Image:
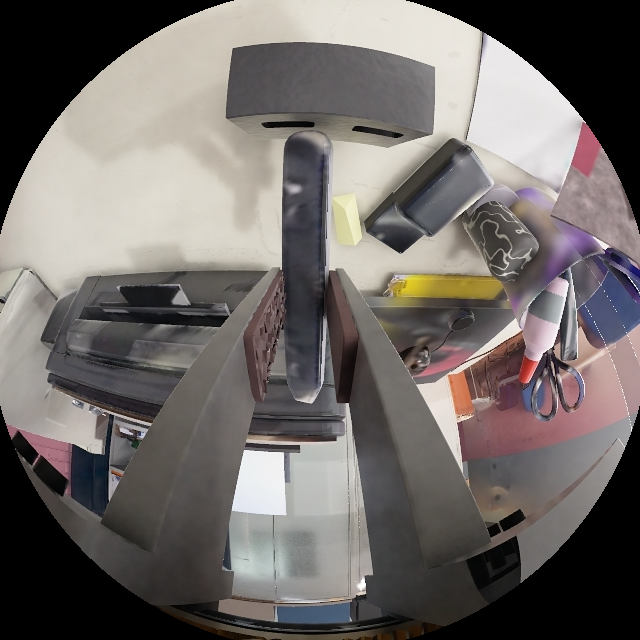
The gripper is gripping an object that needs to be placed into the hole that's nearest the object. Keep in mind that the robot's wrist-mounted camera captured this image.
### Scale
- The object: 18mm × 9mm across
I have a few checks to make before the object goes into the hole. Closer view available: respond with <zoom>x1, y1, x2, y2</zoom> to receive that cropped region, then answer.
<zoom>190, 100, 390, 300</zoom>
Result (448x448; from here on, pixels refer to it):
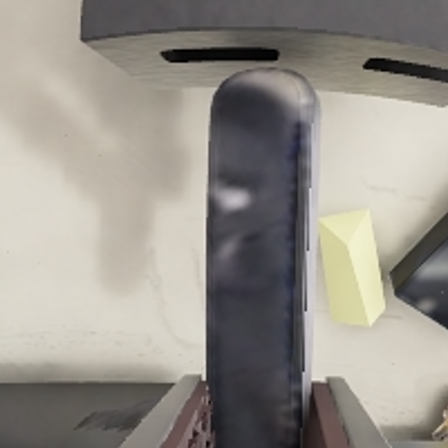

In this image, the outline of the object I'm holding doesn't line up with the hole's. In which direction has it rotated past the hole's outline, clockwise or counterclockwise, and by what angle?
Counterclockwise, 17°.

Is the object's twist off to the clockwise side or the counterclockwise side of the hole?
counterclockwise

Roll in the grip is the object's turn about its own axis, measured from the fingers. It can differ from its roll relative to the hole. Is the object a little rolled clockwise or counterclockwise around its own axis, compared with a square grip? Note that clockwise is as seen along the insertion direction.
counterclockwise

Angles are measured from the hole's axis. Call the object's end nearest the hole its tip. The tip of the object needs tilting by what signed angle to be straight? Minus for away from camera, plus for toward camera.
+10°

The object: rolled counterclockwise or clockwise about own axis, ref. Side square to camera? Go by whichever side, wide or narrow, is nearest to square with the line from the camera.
counterclockwise

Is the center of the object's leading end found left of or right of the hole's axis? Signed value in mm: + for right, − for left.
8.1
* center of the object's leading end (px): (267, 73)
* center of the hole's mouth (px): (220, 54)
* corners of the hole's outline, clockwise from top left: (156, 50), (279, 48), (278, 62), (167, 63)
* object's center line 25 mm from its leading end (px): (262, 206)
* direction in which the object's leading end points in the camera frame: [0.03, -0.91, -0.42]
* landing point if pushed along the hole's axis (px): (268, 58)
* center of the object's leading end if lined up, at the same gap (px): (219, 70)
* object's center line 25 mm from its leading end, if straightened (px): (261, 207)
